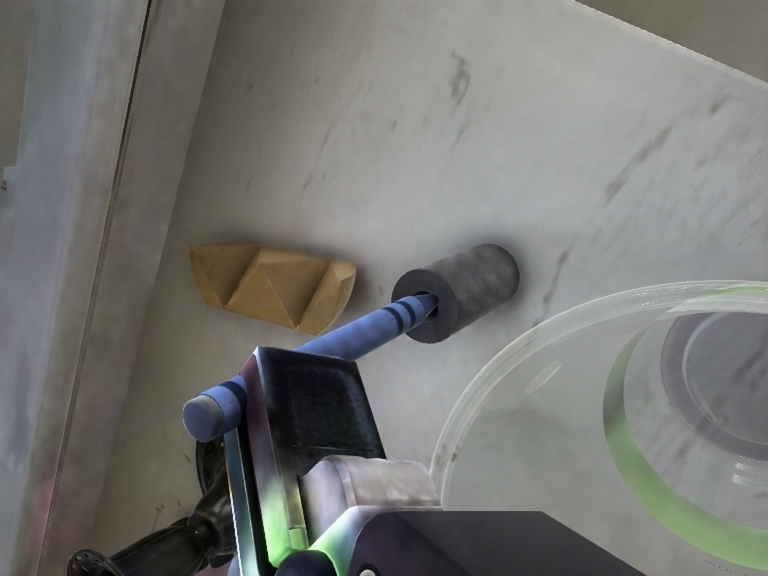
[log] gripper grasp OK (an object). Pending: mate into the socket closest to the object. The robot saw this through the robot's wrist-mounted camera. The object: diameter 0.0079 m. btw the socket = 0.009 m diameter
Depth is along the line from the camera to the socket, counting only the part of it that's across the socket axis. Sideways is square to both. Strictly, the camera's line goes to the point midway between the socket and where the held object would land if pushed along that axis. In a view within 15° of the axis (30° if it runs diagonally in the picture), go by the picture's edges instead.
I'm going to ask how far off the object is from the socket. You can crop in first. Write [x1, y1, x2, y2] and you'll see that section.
[350, 230, 470, 350]
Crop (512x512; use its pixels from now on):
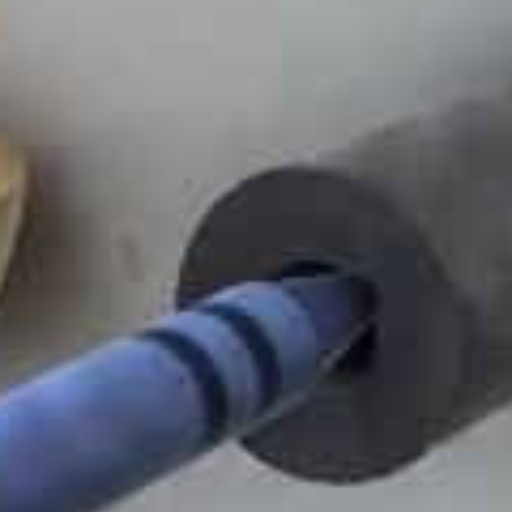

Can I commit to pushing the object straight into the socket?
Not yet. Move the object 0.6 mm toward the bottom of the picture and 5.3 mm away from the viewer. Then slide it straight in.
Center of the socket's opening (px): [314, 328]
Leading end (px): [357, 297]
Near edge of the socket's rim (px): [369, 301]
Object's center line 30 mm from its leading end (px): [100, 430]
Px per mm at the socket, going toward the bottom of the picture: 15.5
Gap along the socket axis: 2.3 mm
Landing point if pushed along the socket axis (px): [374, 289]
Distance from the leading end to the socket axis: 5.3 mm
